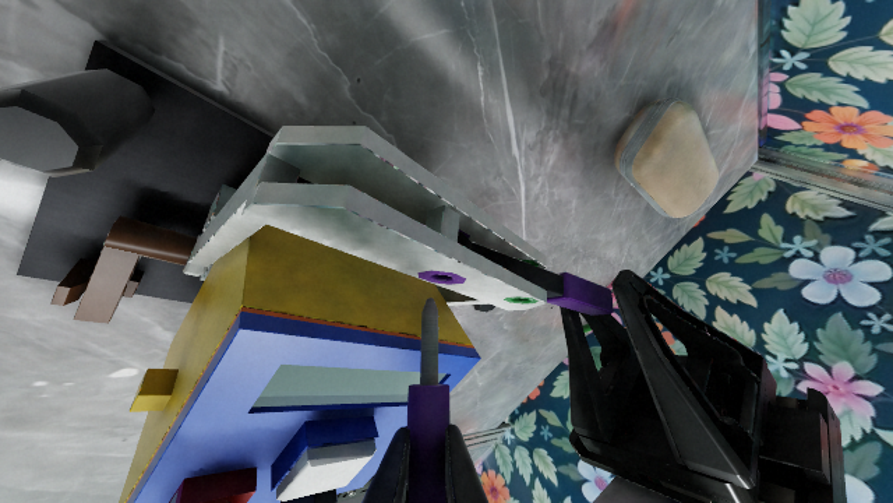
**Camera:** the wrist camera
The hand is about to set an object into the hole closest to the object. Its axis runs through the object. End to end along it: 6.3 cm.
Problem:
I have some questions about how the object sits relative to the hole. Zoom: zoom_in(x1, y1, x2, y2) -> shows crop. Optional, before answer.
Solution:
zoom_in(370, 260, 520, 410)
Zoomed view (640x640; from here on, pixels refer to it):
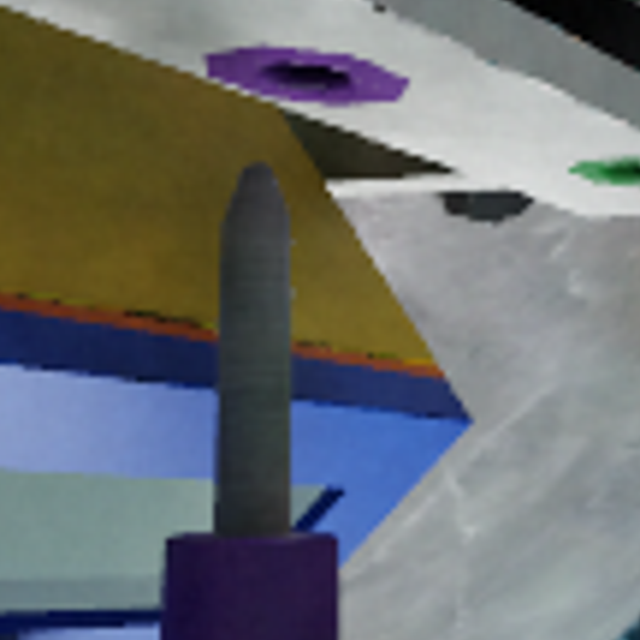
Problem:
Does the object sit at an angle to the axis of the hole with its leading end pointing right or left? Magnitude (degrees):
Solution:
7° left
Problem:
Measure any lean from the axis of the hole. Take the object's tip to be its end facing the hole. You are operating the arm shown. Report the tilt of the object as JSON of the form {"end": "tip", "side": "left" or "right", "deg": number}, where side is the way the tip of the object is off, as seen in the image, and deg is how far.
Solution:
{"end": "tip", "side": "left", "deg": 7}
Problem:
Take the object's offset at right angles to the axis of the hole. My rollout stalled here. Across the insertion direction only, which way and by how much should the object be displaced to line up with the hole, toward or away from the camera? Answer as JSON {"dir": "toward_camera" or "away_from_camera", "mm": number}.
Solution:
{"dir": "toward_camera", "mm": 3.3}
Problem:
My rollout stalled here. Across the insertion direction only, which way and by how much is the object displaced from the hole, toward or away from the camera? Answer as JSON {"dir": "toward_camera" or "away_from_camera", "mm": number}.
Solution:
{"dir": "away_from_camera", "mm": 3.3}
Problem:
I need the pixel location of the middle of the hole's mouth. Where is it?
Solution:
[305, 77]
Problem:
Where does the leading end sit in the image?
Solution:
[257, 165]
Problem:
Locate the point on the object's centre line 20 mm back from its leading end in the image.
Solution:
[254, 419]
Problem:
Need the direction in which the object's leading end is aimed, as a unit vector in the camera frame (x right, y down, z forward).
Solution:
[-0.01, -0.93, 0.37]
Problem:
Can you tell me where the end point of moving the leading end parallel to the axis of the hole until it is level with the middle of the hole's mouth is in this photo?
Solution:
[268, 83]
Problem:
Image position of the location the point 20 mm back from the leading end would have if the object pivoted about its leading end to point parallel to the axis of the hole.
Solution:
[225, 417]
